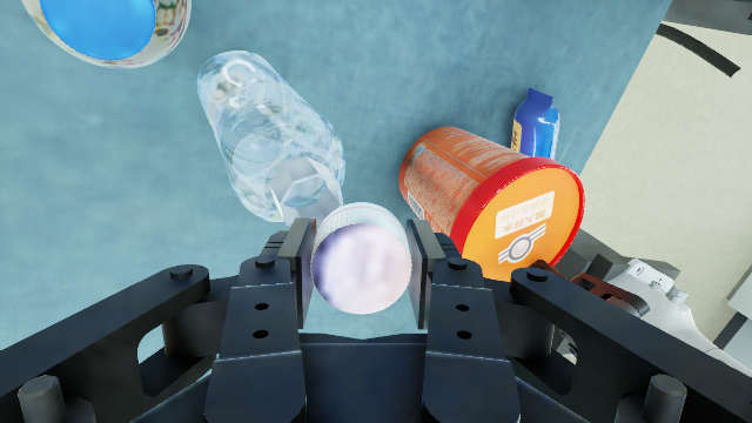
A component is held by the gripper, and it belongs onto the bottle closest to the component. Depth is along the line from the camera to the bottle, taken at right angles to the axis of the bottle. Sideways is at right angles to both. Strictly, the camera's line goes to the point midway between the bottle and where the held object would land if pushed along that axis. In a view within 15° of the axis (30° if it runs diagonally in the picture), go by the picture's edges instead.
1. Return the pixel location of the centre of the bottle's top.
[312, 203]
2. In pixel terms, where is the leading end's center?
[361, 246]
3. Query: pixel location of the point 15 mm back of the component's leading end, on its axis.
[361, 264]
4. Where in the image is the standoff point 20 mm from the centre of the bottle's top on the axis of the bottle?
[329, 229]
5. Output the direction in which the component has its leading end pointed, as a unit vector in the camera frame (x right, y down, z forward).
[-0.03, -0.30, 0.95]
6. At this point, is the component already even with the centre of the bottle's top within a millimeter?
no
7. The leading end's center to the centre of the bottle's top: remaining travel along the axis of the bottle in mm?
33.2 mm
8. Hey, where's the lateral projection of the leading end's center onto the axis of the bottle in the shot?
[342, 249]
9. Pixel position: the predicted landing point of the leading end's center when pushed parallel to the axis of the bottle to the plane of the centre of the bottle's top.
[329, 201]
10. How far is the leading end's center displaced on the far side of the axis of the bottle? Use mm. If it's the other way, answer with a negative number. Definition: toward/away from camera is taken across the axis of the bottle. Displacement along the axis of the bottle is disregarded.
+3.8
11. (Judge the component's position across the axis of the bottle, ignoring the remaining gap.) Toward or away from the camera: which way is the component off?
Away from the camera
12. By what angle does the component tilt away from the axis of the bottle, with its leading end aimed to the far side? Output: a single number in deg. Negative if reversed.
+24
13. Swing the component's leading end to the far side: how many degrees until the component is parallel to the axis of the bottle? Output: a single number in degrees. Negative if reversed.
-24
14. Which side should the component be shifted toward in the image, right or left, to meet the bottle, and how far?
Left, 6.0 mm
